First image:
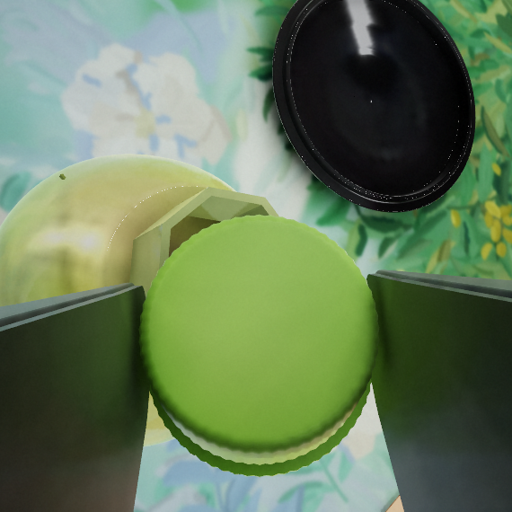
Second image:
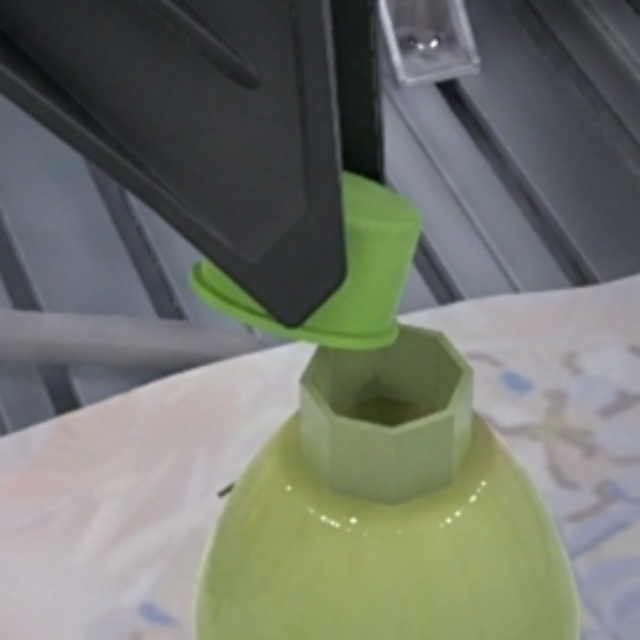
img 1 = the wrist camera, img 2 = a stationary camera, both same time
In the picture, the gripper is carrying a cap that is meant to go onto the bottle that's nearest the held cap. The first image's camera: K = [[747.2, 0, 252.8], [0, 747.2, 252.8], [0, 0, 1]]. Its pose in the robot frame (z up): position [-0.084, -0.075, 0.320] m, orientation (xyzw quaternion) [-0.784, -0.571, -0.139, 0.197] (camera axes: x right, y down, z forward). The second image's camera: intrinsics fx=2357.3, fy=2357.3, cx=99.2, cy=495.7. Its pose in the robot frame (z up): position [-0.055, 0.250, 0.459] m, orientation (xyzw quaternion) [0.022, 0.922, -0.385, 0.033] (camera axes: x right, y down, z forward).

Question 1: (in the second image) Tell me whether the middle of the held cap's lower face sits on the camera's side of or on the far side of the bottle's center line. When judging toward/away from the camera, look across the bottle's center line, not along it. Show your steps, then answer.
The second image: leading end at [292, 306], bottle at [386, 375]
The first image: leading end at [259, 358], bottle at [233, 266]
Let g be the gap along the axis, d the offset away from the second image's camera, and s the offset to the right in the second image
s ≈ -14.3 mm
In the second image it looks 10.5 mm out along the axis: 0.74 g + 0.67 d + 0.02 s = 10.5
In the first image it looks -0.4 mm out along the axis: 0.44 g - 0.89 d + 0.07 s = -0.4
Solving: g = 10.5 mm, d = 4.5 mm
Answer: far side
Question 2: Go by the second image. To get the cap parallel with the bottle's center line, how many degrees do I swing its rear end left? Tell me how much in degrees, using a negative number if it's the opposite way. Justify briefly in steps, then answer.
Leading end at [292, 306]
10 mm back along its center line: [310, 245]
If it were straight, that would be at [291, 256]
The difference has a component of 18.7 px right
At about 6.62 px/mm, that's 18.7 / 6.62 = 2.8 mm
Its rear end leans asin(2.8 / 10) = 16° that way, so its leading end points left
Answer: 16
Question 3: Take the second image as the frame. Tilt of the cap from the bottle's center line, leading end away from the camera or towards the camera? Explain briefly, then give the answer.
If it were straight, the cap would be seen about 50° from end-on
It's seen about 74° from end-on
Its rear end leans 74 - 50 = 24° away from the camera, so its leading end points towards the camera
Answer: towards
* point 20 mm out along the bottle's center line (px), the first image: [294, 246]
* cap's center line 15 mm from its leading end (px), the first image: [259, 334]
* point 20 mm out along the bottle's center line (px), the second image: [387, 276]
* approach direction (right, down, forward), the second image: [0.08, 0.71, 0.70]
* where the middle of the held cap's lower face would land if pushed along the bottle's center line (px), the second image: [293, 357]
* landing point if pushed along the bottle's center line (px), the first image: [229, 360]
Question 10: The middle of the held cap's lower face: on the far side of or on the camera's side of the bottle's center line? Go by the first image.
camera's side
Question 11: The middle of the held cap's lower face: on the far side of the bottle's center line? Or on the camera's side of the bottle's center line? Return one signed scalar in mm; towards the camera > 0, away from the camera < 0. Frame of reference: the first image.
3.7
